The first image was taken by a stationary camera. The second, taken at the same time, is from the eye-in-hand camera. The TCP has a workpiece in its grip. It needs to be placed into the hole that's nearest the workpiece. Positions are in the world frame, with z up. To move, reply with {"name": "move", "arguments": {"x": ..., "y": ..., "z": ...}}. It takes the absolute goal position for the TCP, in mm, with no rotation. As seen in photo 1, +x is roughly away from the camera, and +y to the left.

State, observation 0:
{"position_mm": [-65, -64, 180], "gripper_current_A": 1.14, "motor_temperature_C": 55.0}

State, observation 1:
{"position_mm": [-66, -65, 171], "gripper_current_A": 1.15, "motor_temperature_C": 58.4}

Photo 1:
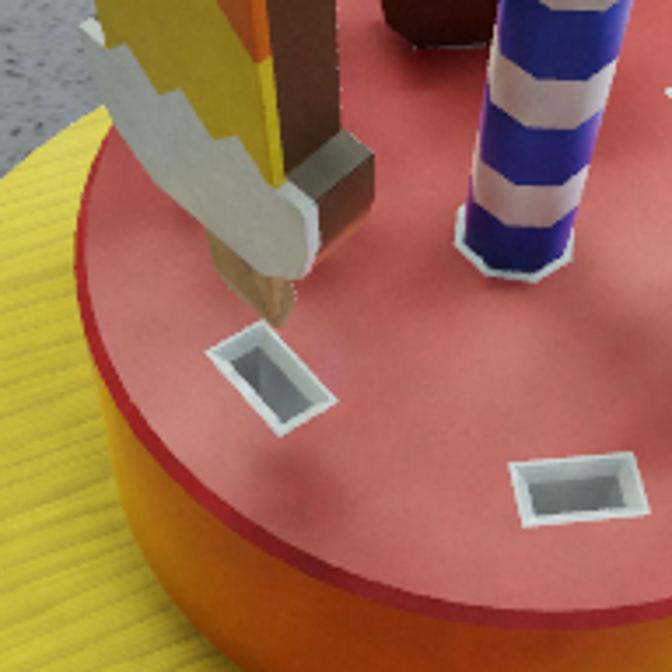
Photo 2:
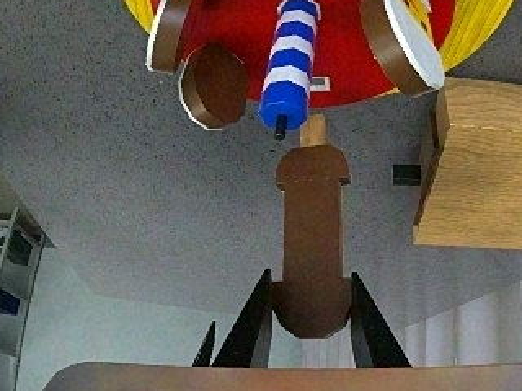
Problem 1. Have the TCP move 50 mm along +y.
{"name": "move", "arguments": {"x": -66, "y": -15, "z": 171}}
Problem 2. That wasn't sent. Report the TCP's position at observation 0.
[-65, -64, 180]
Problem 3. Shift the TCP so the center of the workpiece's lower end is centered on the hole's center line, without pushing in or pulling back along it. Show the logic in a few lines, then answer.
Now at [-66, -65, 171]
Move by [3, -1, 0]
x: -66 + 3 = -63
y: -65 - 1 = -66
z: 171 + 0 = 171
So: {"name": "move", "arguments": {"x": -63, "y": -66, "z": 171}}
